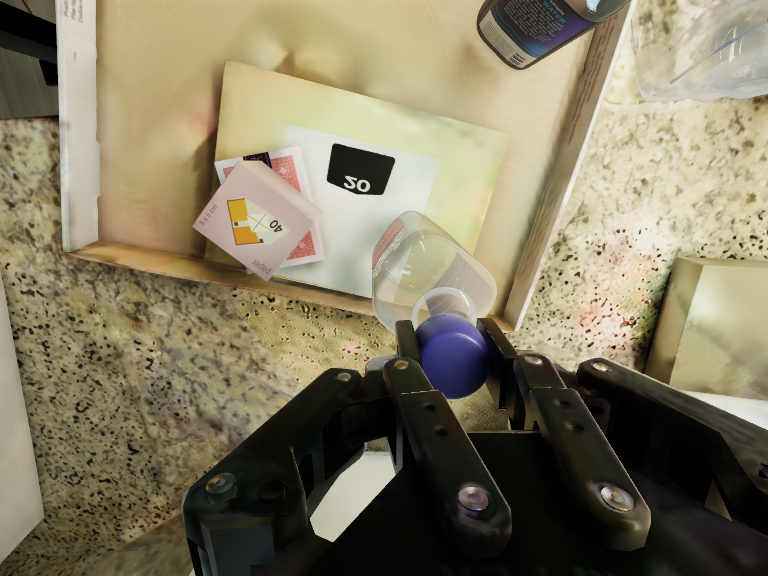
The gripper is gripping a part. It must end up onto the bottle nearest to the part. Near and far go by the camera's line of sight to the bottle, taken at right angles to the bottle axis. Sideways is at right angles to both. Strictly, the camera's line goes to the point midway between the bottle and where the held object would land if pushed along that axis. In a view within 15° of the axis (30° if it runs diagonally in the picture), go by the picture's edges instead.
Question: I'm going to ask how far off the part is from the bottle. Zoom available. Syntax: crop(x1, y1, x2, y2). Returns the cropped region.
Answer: crop(360, 270, 500, 410)
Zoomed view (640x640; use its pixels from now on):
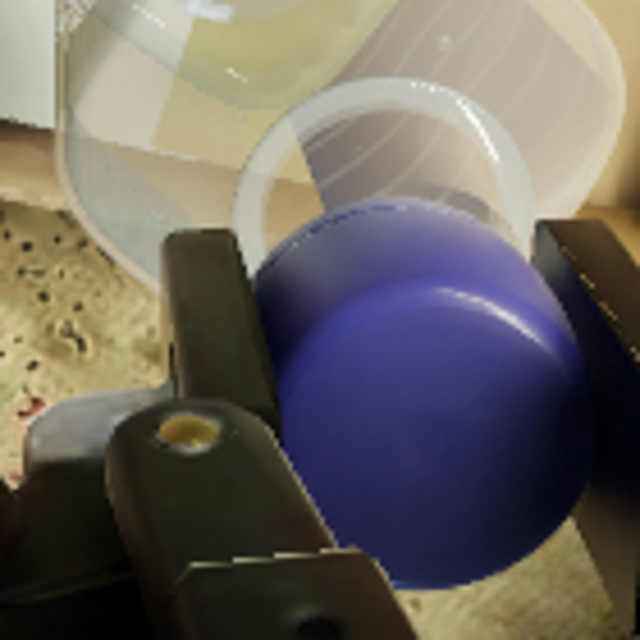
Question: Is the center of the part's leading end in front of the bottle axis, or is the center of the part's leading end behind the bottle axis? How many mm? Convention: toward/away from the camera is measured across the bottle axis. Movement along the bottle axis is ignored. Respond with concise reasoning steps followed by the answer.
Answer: Leading end at [386, 339], bottle at [414, 291]
Gap along the axis ≈ 11.2 mm
Pushed straight on, it lands at [366, 289]
Its miss has a component of 20.6 px toward the viewer
Scale that way ≈ 9.05 px/mm
Offset = 20.6 / 9.05 = 2.3 mm
So: 2.3 mm in front
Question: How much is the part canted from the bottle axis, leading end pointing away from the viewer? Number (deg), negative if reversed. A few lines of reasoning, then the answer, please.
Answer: If it were straight, the part would be seen about 28° from end-on
It's seen about 26° from end-on
Its rear end leans 28 - 26 = 2° toward the viewer, so its leading end points away from the viewer
So: 2
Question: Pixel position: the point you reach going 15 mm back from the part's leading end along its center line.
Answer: [414, 410]
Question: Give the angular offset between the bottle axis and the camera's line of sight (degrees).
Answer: 27
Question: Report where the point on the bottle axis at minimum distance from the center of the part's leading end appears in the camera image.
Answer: [437, 342]
